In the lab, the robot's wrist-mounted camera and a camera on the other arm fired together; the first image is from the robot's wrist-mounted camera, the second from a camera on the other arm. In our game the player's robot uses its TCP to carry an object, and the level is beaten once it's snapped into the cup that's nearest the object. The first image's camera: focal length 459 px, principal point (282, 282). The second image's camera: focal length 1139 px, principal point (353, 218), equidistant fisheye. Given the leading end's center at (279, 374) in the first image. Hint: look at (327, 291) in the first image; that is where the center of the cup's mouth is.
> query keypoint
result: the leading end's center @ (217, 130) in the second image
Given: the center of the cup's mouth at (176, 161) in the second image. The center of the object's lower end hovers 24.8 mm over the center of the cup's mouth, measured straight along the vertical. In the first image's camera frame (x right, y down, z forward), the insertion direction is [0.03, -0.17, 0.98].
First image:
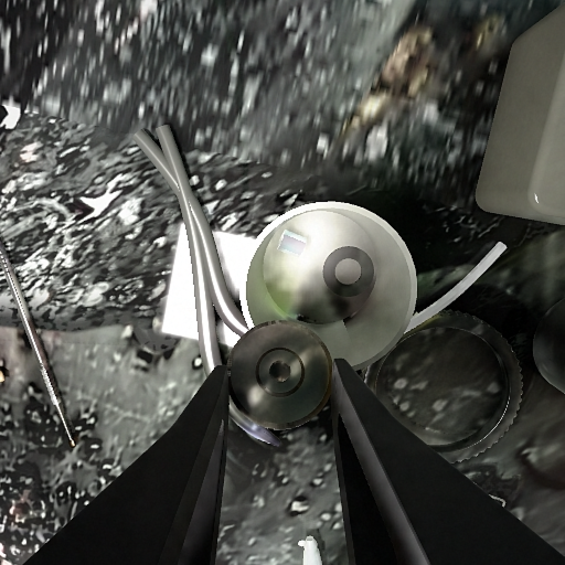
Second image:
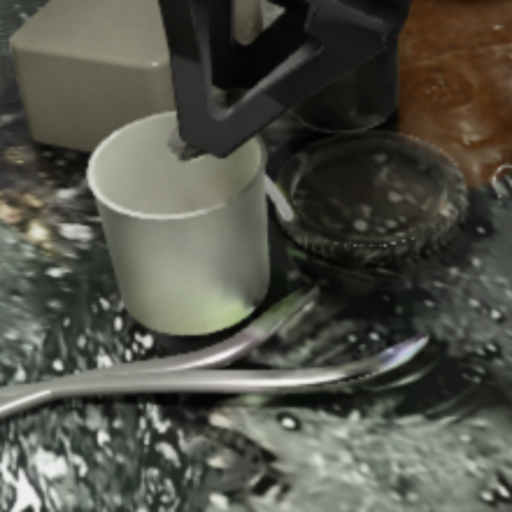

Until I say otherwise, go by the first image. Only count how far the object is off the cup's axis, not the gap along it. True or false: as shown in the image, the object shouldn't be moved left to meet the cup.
True

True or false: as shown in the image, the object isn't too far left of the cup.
False

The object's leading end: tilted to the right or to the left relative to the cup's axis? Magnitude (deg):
left, 3°

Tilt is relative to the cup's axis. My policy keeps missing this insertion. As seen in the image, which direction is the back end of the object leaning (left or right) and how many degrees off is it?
Right, 3 degrees

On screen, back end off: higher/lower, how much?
Higher, 30°

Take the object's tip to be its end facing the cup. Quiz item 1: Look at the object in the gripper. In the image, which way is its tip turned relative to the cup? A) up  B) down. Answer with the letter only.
B

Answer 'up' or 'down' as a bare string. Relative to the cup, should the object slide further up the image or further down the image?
up

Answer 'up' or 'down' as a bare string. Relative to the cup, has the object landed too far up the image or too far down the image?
down
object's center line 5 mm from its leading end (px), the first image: (280, 372)
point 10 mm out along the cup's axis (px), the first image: (330, 297)
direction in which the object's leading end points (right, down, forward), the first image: [-0.02, 0.34, 0.94]
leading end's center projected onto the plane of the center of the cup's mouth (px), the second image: (224, 194)
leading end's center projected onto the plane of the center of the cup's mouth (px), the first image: (282, 348)
